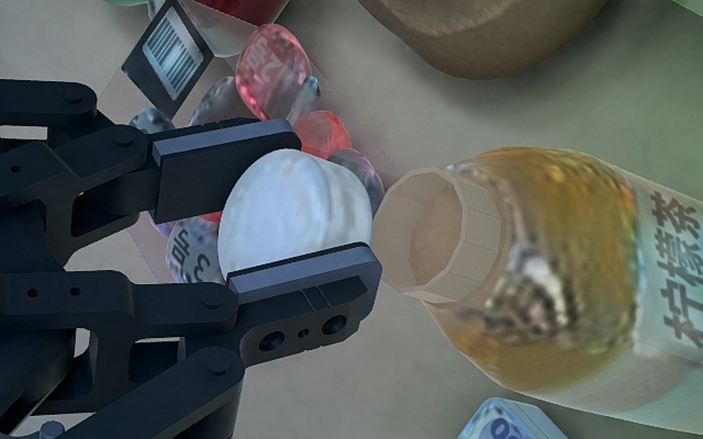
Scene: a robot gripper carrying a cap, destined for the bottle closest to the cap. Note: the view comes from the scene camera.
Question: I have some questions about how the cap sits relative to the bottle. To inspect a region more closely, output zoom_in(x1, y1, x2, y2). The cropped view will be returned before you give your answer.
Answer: zoom_in(190, 140, 470, 420)
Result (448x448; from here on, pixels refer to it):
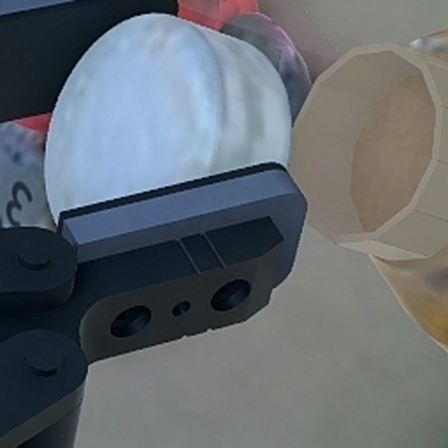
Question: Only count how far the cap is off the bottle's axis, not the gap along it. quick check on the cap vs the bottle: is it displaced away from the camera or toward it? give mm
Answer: away from the camera, 7.8 mm
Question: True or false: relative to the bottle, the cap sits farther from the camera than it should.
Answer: True
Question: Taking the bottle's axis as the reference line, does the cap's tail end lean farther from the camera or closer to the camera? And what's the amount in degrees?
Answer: 0.6 degrees farther
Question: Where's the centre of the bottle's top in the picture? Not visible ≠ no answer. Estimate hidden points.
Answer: [362, 142]
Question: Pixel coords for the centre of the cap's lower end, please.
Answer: [204, 160]
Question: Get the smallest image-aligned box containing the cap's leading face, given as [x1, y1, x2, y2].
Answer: [118, 39, 294, 282]
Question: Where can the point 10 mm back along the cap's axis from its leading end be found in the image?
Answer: [157, 145]
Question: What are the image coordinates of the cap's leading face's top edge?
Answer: [242, 40]
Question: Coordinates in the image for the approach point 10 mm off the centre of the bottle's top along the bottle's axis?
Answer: [319, 128]
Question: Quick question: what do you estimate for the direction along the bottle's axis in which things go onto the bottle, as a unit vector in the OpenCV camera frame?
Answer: [0.70, 0.22, 0.68]
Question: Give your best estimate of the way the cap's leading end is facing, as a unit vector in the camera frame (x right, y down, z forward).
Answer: [0.70, 0.23, 0.67]
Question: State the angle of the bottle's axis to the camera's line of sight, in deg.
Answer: 44.8
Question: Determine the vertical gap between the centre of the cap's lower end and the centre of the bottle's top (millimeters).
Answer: 24.3
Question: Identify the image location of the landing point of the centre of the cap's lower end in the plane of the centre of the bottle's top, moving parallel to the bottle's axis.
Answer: [311, 191]
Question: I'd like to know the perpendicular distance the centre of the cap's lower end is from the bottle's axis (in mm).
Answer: 12.7
